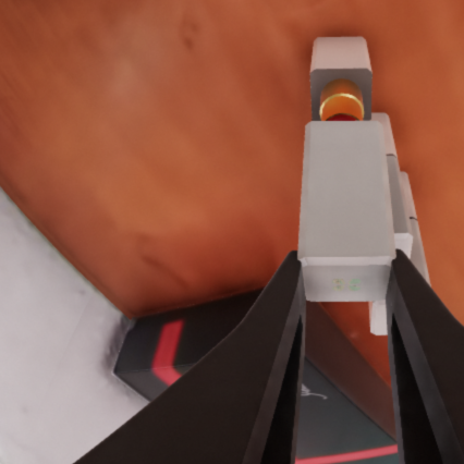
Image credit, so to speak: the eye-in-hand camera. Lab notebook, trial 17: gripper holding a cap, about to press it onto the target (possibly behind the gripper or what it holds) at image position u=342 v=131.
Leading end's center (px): (343, 147)
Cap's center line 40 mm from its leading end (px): (346, 270)
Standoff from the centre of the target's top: 9 mm
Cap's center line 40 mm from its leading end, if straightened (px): (346, 245)
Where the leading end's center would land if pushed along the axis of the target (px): (343, 131)
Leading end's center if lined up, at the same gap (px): (343, 147)

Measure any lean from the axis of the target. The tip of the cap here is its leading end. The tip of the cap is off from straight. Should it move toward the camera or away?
away

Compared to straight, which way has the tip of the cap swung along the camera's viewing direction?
Toward the camera

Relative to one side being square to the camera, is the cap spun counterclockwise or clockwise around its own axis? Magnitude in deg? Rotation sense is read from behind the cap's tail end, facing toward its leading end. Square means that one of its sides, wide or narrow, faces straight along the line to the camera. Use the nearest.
Clockwise, 1.5°
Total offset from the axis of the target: 0 mm
